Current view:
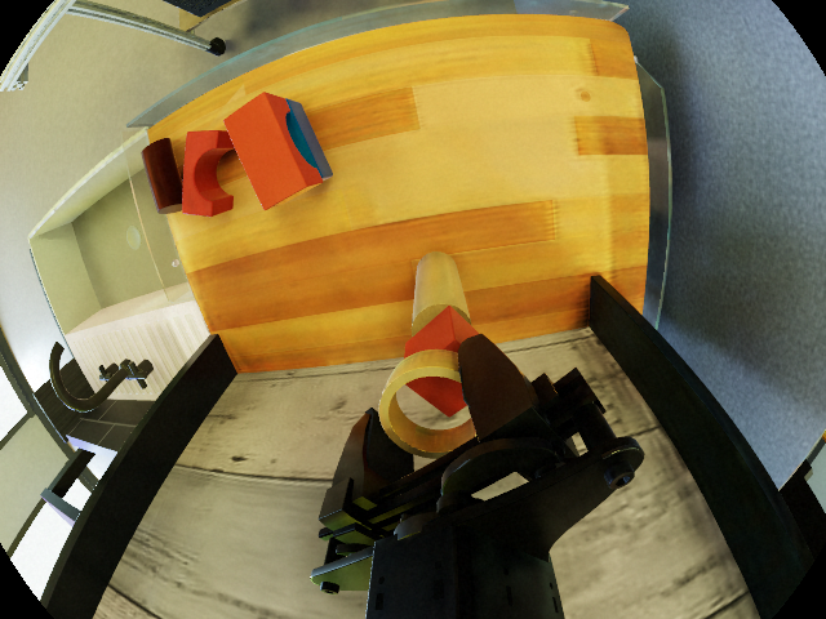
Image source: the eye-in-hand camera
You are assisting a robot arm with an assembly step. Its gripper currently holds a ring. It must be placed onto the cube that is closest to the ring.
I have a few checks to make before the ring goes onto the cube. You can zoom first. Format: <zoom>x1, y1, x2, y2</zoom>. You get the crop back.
<zoom>310, 250, 530, 470</zoom>
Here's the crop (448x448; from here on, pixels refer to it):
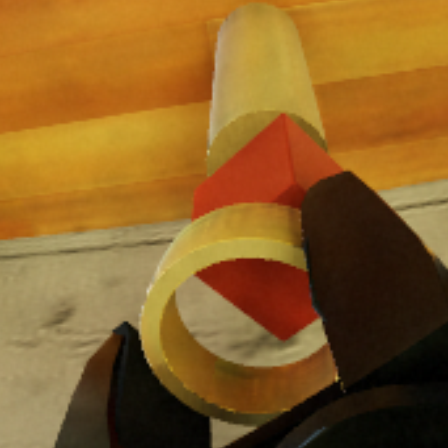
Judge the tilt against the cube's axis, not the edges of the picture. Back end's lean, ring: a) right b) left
b
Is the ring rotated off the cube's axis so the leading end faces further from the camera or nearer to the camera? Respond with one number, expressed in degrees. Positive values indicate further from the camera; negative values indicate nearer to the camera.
9.9
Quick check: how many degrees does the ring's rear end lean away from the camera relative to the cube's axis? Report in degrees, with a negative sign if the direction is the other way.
-9.9
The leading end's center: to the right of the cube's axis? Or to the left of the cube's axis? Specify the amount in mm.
Left, 6 mm
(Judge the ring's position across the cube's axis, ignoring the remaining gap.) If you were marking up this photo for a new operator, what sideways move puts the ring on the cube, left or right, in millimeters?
Right, 6 mm
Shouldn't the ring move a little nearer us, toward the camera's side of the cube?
Yes
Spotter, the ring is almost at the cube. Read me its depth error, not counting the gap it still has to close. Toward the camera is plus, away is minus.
-2 mm
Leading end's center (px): (260, 298)
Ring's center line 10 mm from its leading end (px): (255, 326)
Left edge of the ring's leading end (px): (157, 299)
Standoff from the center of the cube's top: 6 mm
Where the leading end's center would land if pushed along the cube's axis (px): (259, 279)
